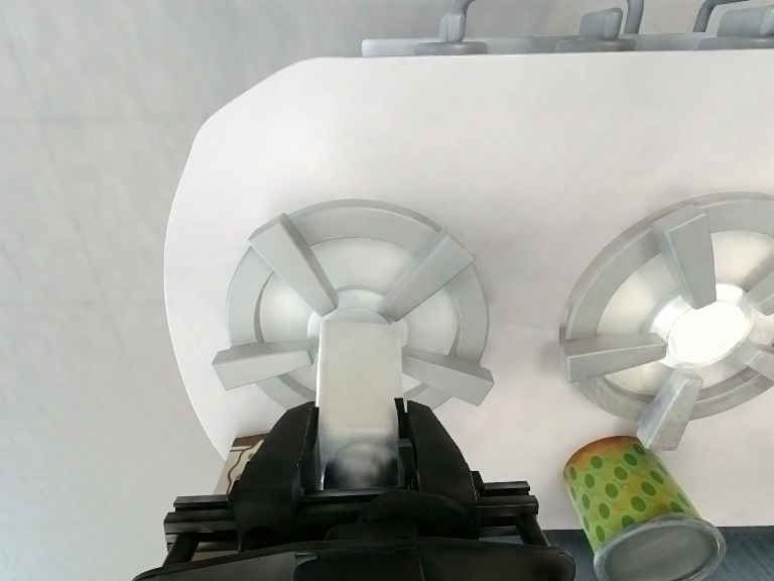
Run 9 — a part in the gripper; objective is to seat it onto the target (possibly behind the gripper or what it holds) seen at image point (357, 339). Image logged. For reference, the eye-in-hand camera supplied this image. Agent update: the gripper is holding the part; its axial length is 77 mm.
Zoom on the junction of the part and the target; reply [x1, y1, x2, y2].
[240, 240, 510, 510]
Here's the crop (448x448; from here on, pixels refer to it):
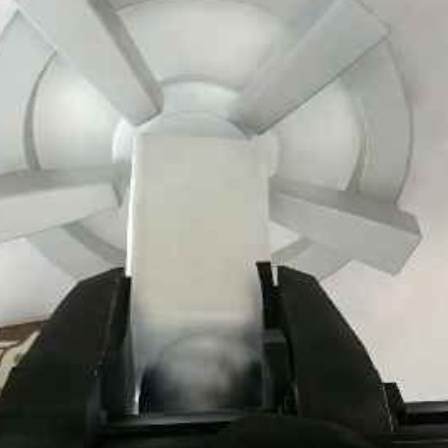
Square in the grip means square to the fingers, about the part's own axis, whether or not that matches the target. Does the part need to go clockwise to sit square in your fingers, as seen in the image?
No
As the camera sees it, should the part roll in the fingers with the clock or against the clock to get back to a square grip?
against the clock
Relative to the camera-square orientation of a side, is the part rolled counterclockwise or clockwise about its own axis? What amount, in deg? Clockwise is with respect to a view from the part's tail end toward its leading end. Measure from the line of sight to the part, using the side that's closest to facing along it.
clockwise, 6 degrees
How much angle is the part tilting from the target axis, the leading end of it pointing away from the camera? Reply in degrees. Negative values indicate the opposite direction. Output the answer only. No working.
-4
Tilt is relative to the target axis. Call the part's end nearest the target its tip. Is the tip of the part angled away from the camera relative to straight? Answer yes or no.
no
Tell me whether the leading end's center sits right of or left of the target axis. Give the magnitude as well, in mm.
right, 0.4 mm
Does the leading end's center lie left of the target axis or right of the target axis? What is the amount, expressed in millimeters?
right, 0.4 mm
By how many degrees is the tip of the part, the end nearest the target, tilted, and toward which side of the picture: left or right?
4° to the left
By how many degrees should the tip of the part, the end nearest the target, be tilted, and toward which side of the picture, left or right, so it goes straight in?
4° to the right
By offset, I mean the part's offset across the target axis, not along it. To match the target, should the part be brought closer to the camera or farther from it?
Farther
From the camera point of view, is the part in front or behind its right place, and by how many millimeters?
In front, 3.2 mm
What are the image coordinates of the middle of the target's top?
[195, 165]
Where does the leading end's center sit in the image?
[194, 186]
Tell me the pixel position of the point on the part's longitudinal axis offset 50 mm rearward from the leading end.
[195, 337]
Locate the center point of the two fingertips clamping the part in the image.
[196, 313]
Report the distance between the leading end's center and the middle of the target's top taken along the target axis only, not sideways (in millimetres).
14.6 mm
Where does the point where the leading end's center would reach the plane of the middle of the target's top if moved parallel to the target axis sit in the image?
[197, 156]
